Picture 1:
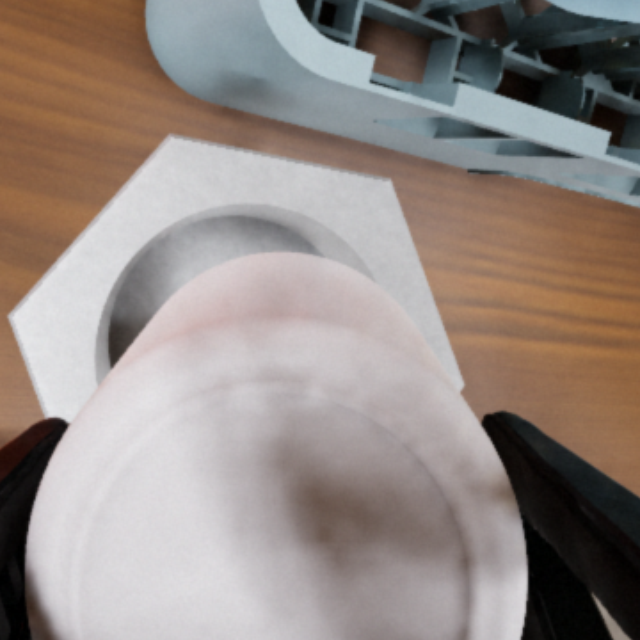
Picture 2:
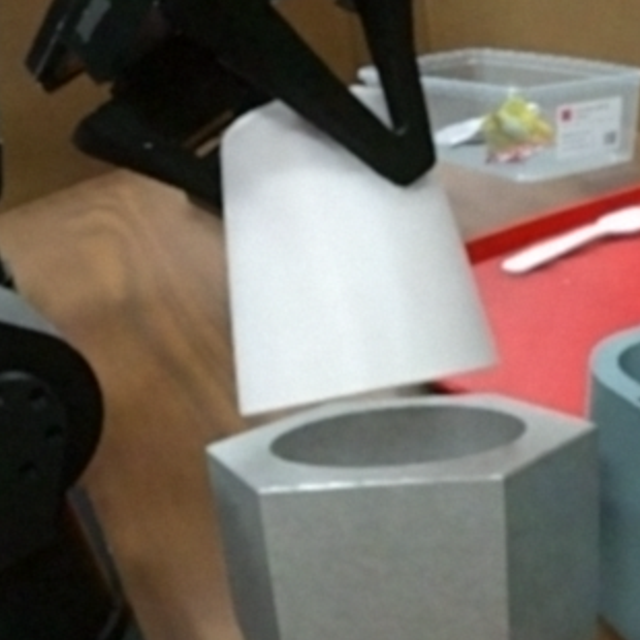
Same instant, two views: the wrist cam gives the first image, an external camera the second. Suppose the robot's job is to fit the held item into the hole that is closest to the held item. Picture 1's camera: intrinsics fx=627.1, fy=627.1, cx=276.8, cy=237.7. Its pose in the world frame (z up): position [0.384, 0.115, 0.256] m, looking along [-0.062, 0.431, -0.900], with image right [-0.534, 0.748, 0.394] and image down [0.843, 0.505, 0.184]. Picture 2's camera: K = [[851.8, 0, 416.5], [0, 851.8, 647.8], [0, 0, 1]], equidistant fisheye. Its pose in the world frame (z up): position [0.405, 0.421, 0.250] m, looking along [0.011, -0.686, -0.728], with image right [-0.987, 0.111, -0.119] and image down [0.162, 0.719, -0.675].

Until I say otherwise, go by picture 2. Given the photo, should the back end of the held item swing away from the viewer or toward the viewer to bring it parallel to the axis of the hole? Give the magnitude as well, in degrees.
9 degrees toward
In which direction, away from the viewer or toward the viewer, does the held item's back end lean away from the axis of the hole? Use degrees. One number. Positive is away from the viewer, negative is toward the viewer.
9
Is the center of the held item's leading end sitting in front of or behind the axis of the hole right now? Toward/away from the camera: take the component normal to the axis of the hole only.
In front
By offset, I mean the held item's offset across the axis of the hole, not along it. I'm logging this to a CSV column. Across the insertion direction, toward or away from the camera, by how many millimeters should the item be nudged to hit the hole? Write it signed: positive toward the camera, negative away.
-11.0
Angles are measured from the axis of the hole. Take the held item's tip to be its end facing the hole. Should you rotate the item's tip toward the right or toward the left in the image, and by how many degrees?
Toward the left, 6°
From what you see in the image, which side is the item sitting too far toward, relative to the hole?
The left
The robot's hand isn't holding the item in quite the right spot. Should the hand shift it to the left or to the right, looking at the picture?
It should shift it to the right.
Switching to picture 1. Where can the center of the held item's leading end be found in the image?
[281, 410]
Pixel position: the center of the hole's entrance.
[250, 352]
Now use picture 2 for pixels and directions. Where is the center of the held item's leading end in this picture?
[370, 389]
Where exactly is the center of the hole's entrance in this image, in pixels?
[397, 431]
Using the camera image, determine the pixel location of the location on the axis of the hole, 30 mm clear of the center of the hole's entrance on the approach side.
[389, 336]
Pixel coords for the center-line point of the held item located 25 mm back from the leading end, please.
[354, 306]
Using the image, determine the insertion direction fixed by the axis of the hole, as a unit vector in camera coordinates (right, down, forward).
[0.07, 0.88, 0.47]
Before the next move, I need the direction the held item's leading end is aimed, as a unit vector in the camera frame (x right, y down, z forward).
[0.18, 0.93, 0.32]
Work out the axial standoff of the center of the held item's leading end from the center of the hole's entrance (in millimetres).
16.0
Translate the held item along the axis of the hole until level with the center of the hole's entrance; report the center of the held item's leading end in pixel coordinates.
[375, 442]
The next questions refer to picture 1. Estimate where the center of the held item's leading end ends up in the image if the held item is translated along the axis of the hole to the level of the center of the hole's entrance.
[270, 396]
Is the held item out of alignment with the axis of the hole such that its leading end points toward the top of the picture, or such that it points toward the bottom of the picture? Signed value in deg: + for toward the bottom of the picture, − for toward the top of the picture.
0
